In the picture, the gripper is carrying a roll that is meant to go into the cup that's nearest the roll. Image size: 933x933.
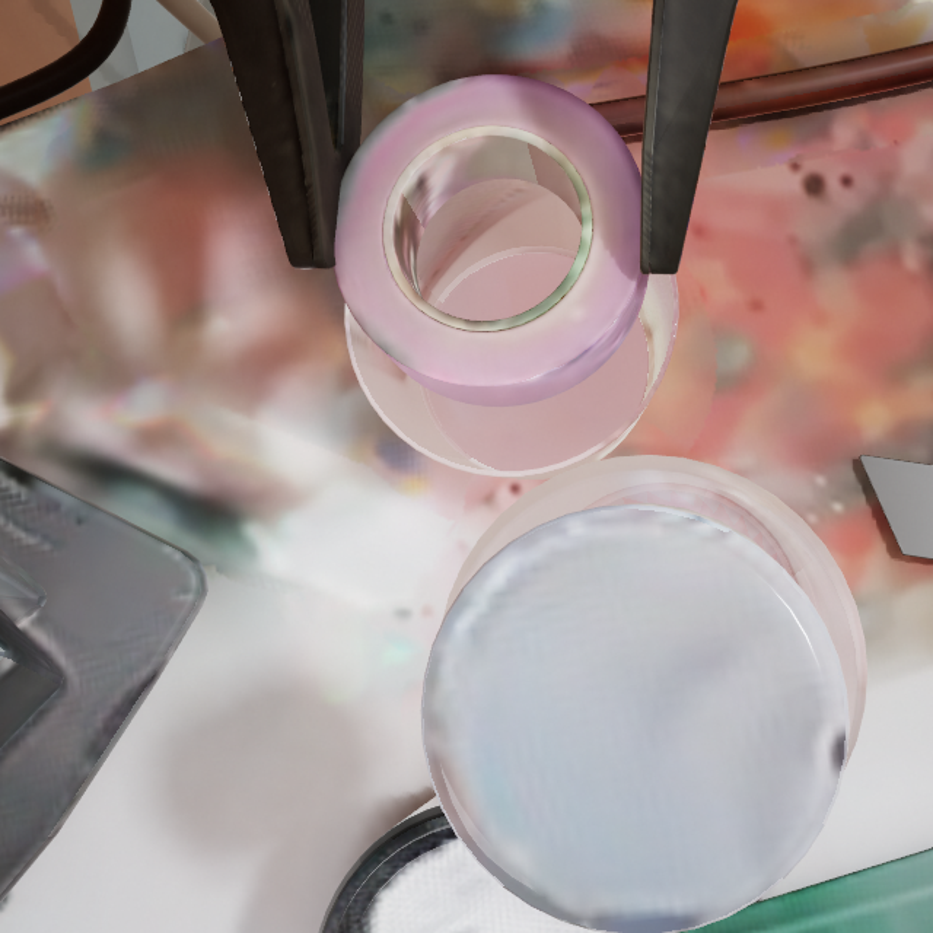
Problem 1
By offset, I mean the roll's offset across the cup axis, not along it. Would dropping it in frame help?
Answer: Yes
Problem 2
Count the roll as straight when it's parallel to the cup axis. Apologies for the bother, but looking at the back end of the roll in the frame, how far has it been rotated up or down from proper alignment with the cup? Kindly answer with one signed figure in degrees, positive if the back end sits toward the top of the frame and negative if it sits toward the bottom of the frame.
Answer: +2°
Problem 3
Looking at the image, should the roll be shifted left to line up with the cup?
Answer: Yes
